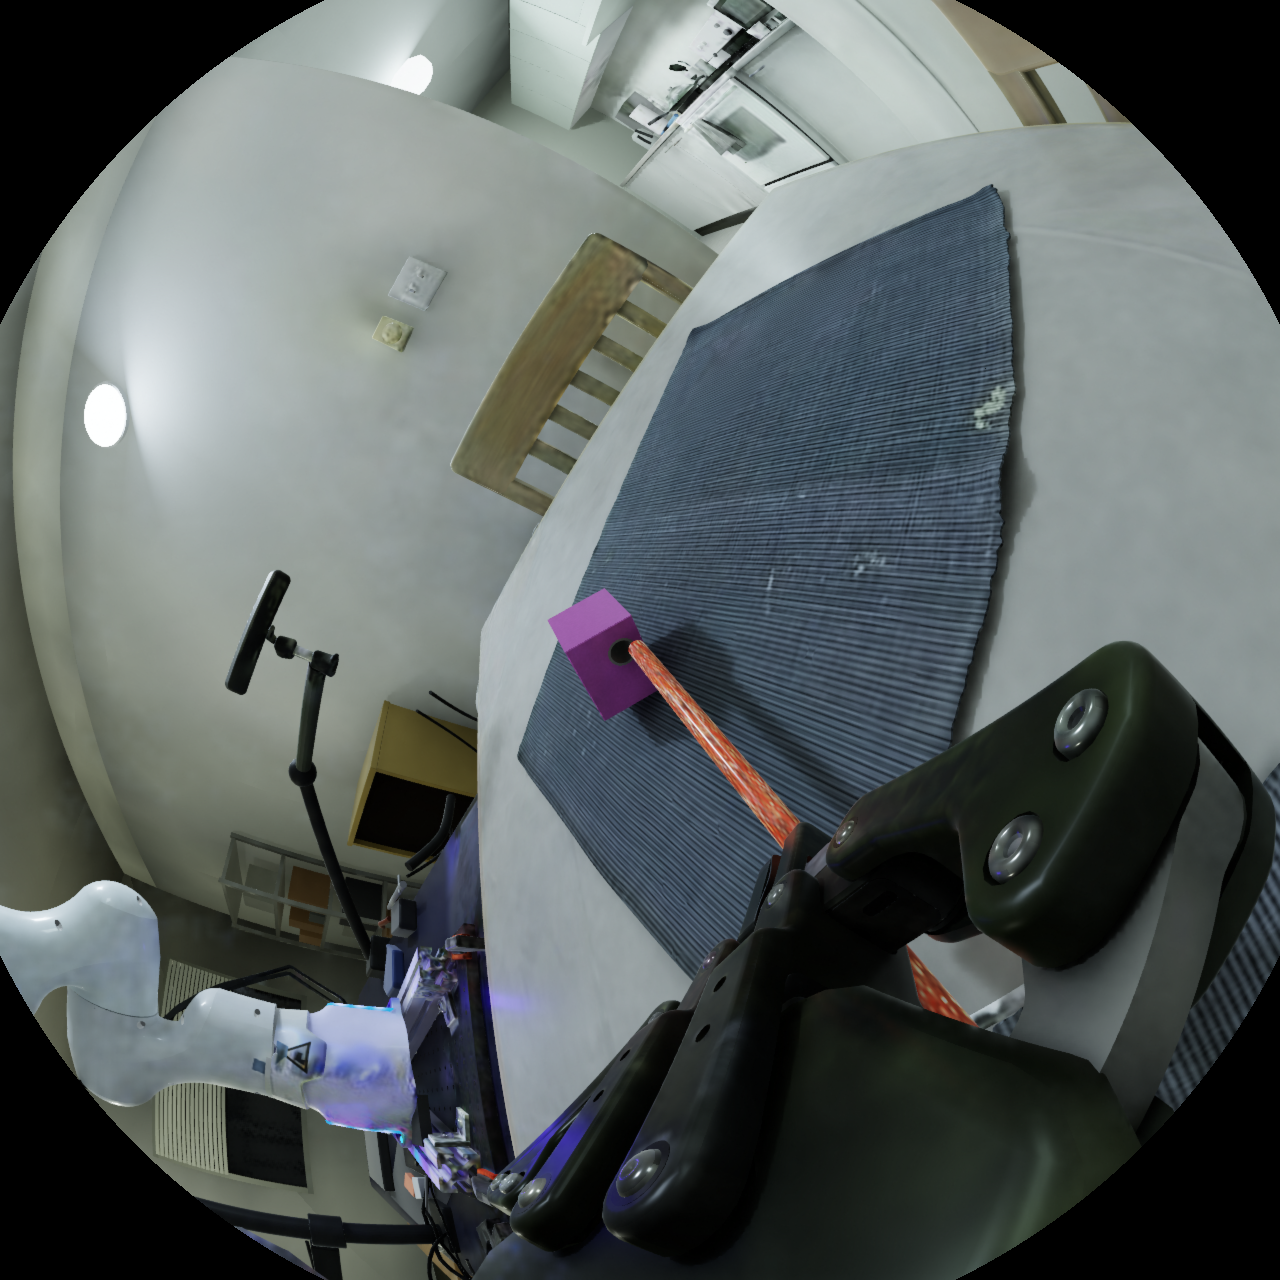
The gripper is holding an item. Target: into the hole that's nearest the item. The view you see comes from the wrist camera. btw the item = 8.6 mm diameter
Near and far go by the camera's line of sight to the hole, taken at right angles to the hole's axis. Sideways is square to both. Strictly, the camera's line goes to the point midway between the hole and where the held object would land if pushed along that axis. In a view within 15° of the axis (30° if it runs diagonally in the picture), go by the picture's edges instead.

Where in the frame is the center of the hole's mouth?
(622, 651)

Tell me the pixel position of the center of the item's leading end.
(636, 648)

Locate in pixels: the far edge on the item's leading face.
(641, 653)

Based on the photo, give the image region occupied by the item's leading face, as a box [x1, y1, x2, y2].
[628, 639, 645, 656]

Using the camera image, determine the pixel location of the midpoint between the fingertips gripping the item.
(810, 859)

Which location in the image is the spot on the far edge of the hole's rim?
(629, 659)

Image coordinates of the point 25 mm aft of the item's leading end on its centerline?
(655, 671)

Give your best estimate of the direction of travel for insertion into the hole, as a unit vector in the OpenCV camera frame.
[-0.35, -0.38, 0.85]

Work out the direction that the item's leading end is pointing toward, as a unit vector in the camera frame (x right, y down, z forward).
[-0.34, -0.39, 0.86]

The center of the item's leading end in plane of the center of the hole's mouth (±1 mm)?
No

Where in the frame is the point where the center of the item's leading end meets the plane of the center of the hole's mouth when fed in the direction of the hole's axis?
(629, 640)

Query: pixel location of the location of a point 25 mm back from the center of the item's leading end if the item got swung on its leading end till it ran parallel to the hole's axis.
(656, 670)

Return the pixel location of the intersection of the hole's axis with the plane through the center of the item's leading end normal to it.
(629, 660)

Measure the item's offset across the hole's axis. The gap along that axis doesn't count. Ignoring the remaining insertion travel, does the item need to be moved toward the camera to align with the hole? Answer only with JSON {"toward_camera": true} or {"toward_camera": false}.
{"toward_camera": false}

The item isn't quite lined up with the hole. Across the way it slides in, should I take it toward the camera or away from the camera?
away

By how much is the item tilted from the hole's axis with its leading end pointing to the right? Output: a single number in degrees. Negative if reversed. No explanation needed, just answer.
1

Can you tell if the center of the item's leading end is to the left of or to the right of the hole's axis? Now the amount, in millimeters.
6 mm right

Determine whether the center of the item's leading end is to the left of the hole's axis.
No
